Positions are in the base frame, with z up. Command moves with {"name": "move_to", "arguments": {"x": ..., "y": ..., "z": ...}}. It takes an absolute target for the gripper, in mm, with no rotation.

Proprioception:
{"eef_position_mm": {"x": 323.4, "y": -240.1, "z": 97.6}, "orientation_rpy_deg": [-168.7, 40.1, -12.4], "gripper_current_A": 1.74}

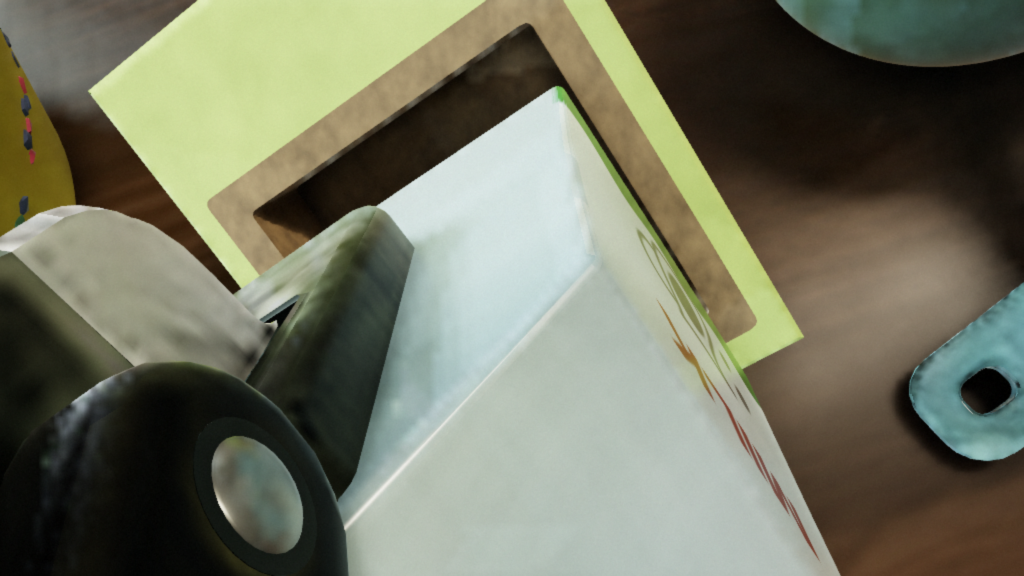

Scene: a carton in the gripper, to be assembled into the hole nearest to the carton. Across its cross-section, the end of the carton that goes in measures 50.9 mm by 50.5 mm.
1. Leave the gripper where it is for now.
{"name": "move_to", "arguments": {"x": 323.4, "y": -240.1, "z": 97.6}}
